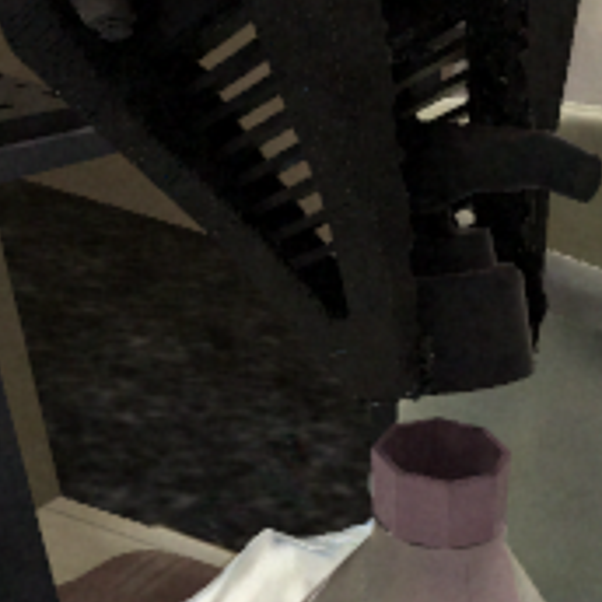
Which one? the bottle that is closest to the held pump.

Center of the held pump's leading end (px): (453, 378)
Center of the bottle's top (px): (443, 449)
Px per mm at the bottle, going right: 5.5
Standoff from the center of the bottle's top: 11.2 mm
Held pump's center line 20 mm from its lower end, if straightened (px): (457, 270)
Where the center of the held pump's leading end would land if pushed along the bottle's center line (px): (450, 432)

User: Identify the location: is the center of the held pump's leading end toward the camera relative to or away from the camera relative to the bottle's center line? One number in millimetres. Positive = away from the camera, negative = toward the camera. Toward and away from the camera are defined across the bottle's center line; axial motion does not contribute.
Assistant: 7.0

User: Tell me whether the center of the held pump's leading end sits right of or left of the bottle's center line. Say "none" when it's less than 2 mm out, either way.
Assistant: none

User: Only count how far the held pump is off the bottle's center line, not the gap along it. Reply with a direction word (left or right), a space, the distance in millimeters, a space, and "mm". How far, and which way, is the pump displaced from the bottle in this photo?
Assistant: right 1.2 mm

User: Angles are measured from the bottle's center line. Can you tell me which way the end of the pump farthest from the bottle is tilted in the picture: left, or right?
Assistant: Left

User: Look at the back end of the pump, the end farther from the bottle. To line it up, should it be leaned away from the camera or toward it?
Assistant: Toward it

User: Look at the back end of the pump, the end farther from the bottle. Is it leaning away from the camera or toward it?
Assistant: Away
